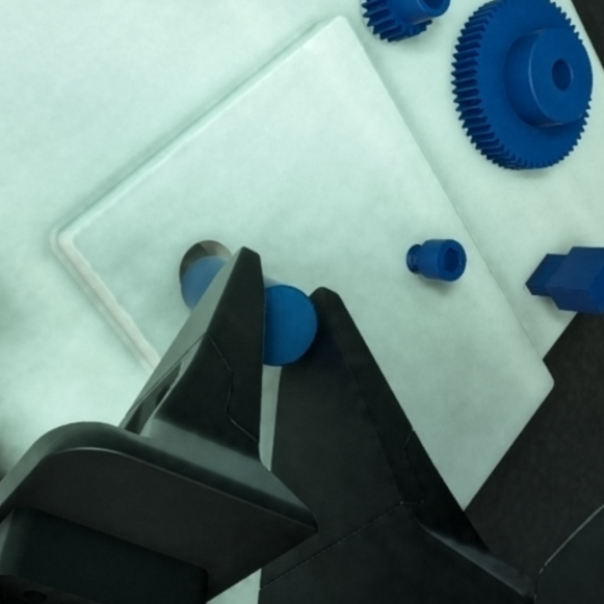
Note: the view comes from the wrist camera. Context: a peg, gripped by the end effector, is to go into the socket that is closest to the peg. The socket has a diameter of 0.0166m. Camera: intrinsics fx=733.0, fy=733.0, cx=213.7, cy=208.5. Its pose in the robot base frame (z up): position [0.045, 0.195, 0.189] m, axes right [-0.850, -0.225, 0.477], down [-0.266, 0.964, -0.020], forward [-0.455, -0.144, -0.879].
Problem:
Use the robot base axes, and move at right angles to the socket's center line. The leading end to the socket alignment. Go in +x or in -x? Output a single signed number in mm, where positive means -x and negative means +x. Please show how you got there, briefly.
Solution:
Move down in the image ≈ -3.4 mm, along [-0.10, 0.99, 0.00]
Move away from the camera ≈ 1.4 mm, along [-0.99, -0.10, 0.00]
x: -3.4 × -0.1 + 1.4 × -0.99 = -1.0 mm
Final answer: 1.0
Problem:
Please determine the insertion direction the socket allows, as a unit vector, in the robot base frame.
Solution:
[0.00, 0.00, -1.00]
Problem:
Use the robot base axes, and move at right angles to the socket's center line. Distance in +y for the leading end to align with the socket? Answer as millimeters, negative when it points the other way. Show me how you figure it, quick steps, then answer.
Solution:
Move down in the image ≈ -3.4 mm, along [-0.10, 0.99, 0.00]
Move away from the camera ≈ 1.4 mm, along [-0.99, -0.10, 0.00]
y: -3.4 × 0.99 + 1.4 × -0.1 = -3.5 mm
Final answer: -3.5
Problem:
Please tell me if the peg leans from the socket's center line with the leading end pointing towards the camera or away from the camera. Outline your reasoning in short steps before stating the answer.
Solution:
If it were straight, the peg would be seen about 29° from end-on
It's seen about 18° from end-on
Its rear end leans 29 - 18 = 11° towards the camera, so its leading end points away from the camera
Final answer: Away
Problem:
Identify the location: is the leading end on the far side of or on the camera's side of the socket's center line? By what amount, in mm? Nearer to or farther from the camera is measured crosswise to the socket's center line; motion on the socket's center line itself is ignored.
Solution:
Camera's side, 1.4 mm
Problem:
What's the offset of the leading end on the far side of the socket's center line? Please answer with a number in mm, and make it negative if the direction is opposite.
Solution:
-1.4
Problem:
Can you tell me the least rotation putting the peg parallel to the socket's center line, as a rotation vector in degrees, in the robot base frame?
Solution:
[7, -11, 0]
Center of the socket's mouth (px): (208, 272)
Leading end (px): (210, 286)
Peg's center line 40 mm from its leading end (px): (264, 317)
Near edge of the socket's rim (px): (180, 268)
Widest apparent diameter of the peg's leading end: 62 px
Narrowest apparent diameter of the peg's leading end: 58 px
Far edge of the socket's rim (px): (236, 276)
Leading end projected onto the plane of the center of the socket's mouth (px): (202, 285)
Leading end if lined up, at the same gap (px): (217, 273)
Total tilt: 13°
